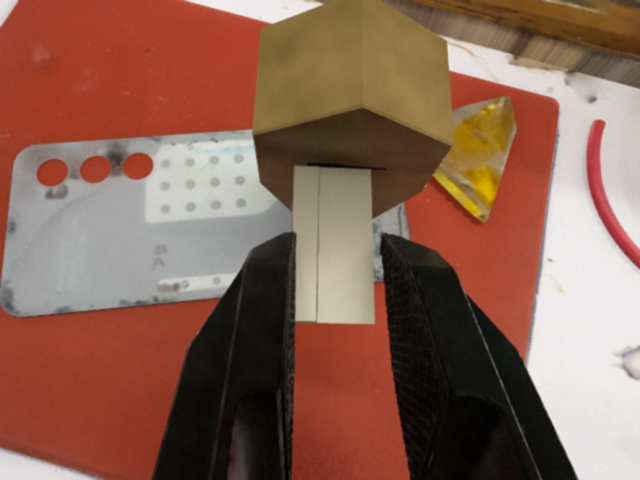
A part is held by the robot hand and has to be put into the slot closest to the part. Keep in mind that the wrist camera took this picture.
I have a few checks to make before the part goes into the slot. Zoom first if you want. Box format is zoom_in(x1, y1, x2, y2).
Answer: zoom_in(210, 100, 470, 360)
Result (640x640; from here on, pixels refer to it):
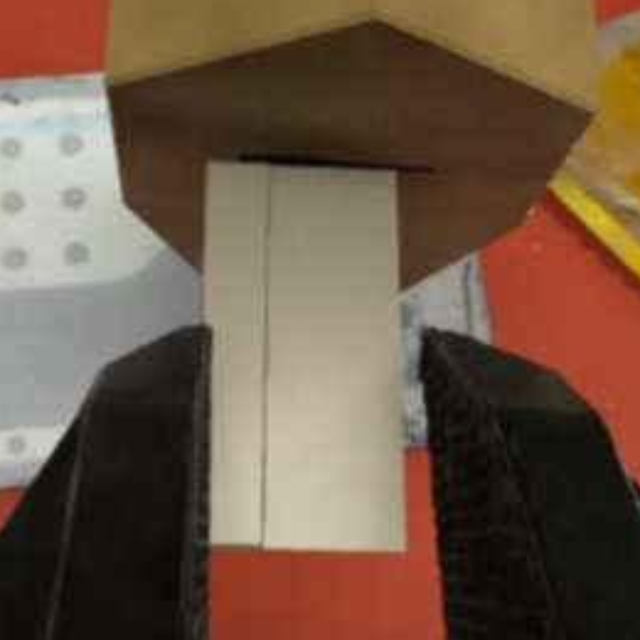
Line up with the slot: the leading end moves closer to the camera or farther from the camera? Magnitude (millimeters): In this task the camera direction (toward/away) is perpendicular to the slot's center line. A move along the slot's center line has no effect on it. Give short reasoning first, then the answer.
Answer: Leading end at [301, 167], slot at [338, 165]
Gap along the axis ≈ 1.9 mm
Pushed straight in, it lands at [302, 150]
Its miss has a component of 14.7 px closer to the camera
Scale that way ≈ 4.46 px/mm
Offset = 14.7 / 4.46 = 3.3 mm
Answer: farther, 3.3 mm
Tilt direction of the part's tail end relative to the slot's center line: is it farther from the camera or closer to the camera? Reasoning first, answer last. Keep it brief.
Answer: If it were straight, the part would be seen about 63° from end-on
It's seen about 61° from end-on
Its tail end leans 63 - 61 = 2° closer to the camera, so its leading end points farther from the camera
Answer: closer
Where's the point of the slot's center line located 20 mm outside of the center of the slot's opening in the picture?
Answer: [336, 345]
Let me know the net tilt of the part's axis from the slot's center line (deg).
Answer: 2°
